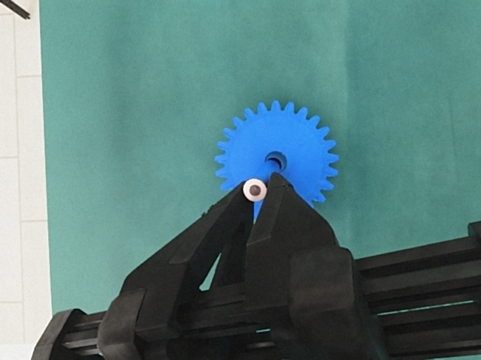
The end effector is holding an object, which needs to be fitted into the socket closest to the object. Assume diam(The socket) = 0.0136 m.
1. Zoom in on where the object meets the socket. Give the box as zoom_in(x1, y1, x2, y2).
zoom_in(220, 120, 320, 220)
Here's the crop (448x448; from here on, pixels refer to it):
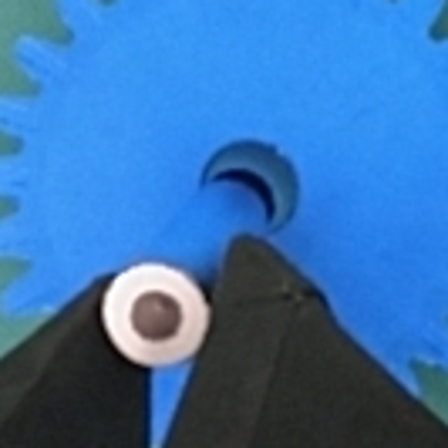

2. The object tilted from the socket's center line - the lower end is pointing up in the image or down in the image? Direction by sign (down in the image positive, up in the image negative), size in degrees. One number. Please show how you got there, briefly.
Lower end at (226, 221)
50 mm back along its center line: (156, 316)
If it were straight, that would be at (242, 199)
The difference has a component of 115.8 px down in the image
At about 9.43 px/mm, that's 115.8 / 9.43 = 12.3 mm
Its upper end leans asin(12.3 / 50) = 14° that way, so its lower end points up in the image
Answer: -14

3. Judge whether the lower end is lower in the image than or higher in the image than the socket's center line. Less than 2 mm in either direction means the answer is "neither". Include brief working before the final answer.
Lower end at (226, 221), socket at (250, 188)
Gap along the axis ≈ 5.5 mm
Pushed straight in, it lands at (225, 222)
Its miss has a component of 33.8 px down in the image
Scale that way ≈ 6.84 px/mm
Offset = 33.8 / 6.84 = 4.9 mm
Answer: lower

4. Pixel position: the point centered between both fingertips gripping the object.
(184, 274)

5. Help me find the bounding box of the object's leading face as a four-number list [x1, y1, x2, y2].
[184, 179, 268, 262]

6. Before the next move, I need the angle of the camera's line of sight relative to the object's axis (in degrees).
15°

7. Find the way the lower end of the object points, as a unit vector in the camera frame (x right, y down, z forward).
[0.24, -0.24, 0.94]

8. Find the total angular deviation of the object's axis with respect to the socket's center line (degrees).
18°
